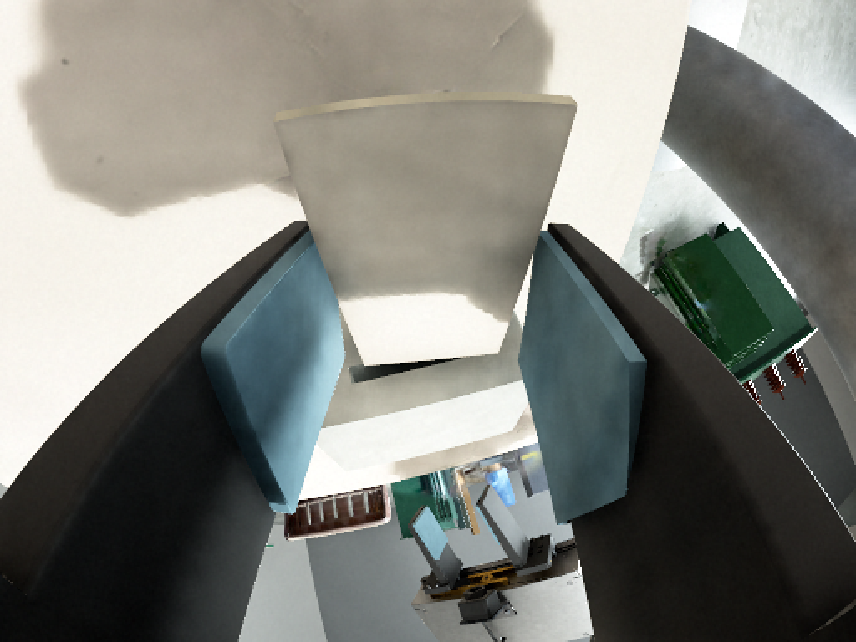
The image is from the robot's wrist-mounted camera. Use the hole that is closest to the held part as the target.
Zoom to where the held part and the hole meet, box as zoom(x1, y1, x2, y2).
zoom(230, 0, 740, 510)
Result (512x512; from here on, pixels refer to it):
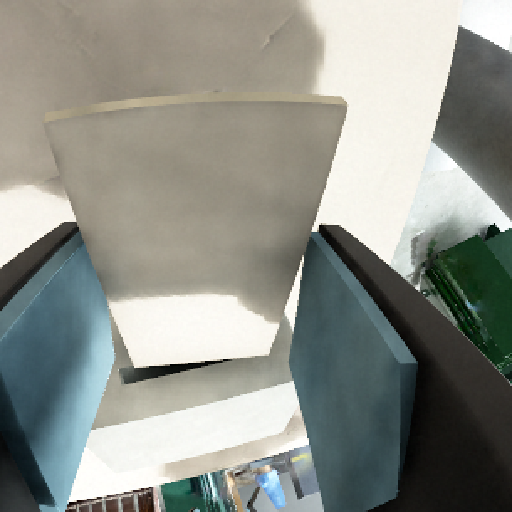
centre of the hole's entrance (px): (188, 361)
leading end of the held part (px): (201, 357)
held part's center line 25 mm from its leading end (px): (201, 309)
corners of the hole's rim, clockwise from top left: (118, 368), (251, 338), (257, 353), (121, 385)
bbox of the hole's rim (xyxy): [118, 338, 257, 385]
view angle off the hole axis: 28.2°
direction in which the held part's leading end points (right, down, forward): [0.01, 0.48, 0.88]
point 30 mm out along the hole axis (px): (182, 294)
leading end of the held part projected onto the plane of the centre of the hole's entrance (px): (201, 365)
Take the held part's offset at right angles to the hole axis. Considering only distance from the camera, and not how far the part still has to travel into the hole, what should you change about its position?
Move it farther from the camera
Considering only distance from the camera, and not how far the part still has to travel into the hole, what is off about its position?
It is too close to the camera
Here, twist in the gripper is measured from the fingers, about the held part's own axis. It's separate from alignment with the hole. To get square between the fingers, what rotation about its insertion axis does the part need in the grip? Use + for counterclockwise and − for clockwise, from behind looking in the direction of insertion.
-7.2°
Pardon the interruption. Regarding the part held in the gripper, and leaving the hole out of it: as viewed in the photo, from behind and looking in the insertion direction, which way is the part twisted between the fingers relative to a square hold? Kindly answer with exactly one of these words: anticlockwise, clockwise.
anticlockwise
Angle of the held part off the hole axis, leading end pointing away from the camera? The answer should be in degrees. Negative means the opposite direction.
5.2
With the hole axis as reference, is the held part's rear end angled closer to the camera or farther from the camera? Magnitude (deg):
5.2° closer
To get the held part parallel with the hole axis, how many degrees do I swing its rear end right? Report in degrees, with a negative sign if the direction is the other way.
-0.1
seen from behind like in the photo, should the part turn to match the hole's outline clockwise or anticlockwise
anticlockwise
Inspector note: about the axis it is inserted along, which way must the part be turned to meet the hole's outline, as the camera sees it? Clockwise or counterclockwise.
counterclockwise
